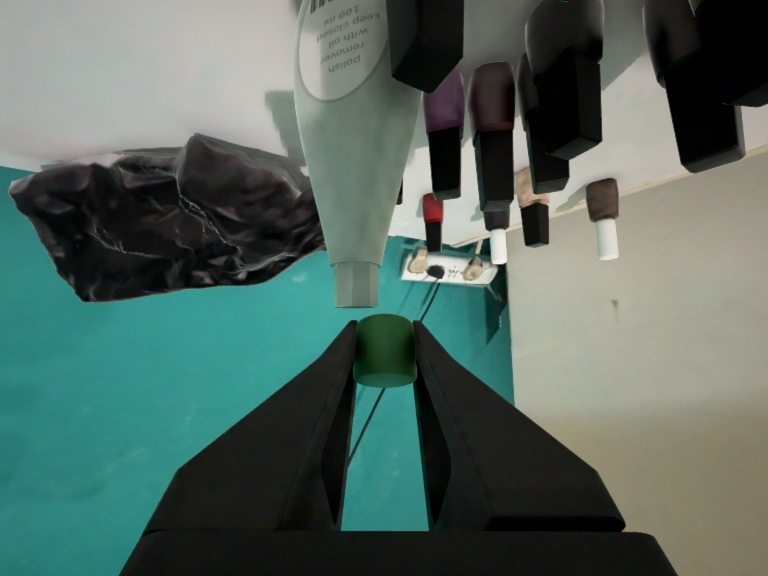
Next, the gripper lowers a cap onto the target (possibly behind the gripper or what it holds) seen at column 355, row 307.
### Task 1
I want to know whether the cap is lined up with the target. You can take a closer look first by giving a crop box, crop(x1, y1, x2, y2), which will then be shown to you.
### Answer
crop(300, 270, 460, 430)
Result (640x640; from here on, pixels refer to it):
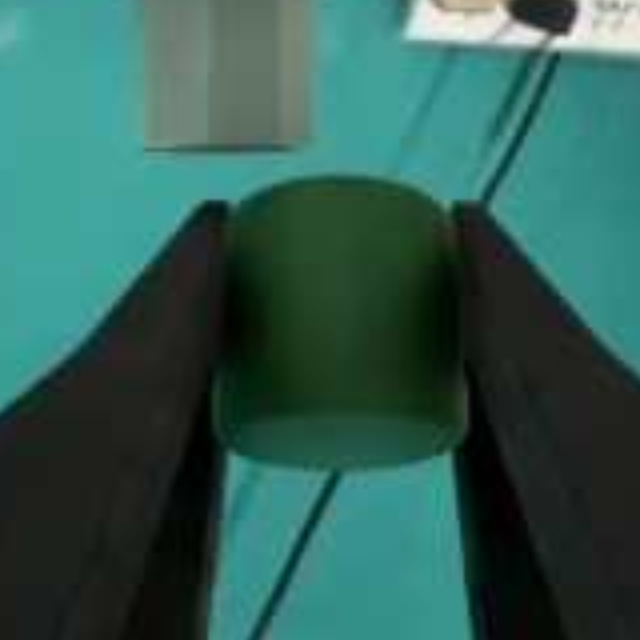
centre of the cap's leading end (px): (339, 220)
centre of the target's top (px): (223, 149)
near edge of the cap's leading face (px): (345, 166)
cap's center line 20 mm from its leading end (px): (340, 423)
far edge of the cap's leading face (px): (333, 266)
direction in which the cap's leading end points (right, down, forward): [0.00, -0.84, 0.54]
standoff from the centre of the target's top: 7.2 mm
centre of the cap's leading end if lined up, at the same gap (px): (223, 221)
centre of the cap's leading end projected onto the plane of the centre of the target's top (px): (338, 148)
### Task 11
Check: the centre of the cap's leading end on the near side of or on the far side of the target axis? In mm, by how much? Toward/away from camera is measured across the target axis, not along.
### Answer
Hard to tell from this view: probably between 15.0 mm to the near side and 9.0 mm to the far side. A closer look or another angle would help.
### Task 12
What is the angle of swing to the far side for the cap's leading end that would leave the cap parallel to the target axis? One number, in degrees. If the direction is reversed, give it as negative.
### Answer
-25.8
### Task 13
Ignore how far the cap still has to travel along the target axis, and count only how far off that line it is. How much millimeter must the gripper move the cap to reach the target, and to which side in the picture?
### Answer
11.5 mm to the left
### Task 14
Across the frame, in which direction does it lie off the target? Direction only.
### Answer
right
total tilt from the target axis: 25.9°
